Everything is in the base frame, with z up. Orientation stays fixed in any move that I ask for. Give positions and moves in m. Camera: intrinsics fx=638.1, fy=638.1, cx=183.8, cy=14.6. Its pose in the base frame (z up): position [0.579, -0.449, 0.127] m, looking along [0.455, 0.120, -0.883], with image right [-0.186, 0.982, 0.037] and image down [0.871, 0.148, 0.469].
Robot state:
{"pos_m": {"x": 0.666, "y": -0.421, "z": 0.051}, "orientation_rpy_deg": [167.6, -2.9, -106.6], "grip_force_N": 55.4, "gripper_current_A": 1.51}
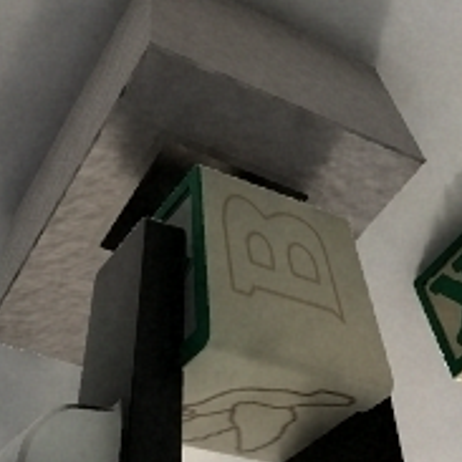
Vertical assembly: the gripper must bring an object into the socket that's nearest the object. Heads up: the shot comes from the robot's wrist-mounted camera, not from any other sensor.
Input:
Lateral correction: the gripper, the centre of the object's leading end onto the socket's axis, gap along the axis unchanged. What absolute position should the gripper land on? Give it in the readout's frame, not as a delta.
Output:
{"x": 0.674, "y": -0.424, "z": 0.051}
